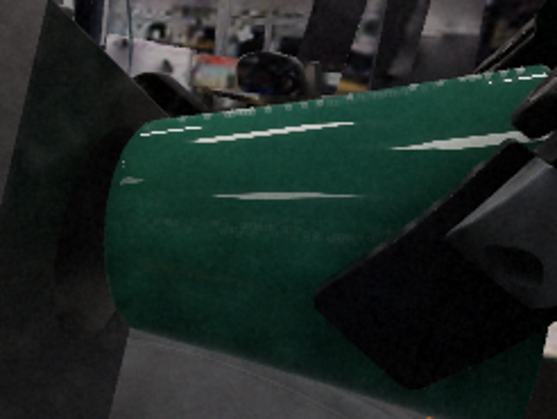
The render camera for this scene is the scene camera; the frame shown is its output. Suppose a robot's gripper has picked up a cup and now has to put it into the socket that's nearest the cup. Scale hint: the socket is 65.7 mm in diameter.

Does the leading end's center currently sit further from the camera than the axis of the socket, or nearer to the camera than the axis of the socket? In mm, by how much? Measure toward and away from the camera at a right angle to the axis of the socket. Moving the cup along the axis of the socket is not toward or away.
Nearer, 4.2 mm
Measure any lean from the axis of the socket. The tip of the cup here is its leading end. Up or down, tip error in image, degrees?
Down 6.4°
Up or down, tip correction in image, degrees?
Up 6.4°
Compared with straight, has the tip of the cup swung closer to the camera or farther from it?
farther
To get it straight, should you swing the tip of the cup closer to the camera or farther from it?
closer
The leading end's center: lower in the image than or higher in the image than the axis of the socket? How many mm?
Higher, 6.2 mm
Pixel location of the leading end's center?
(142, 223)
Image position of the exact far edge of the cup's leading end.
(174, 231)
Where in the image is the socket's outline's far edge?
(140, 242)
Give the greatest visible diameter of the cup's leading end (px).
195 px
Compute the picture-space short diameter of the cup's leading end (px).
75 px
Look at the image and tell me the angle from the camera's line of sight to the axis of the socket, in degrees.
68.9 degrees
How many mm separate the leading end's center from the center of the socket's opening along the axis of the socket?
11.0 mm
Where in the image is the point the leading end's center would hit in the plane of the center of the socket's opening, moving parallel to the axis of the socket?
(107, 215)
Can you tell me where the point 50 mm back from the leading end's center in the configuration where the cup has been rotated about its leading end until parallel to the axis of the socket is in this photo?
(337, 265)
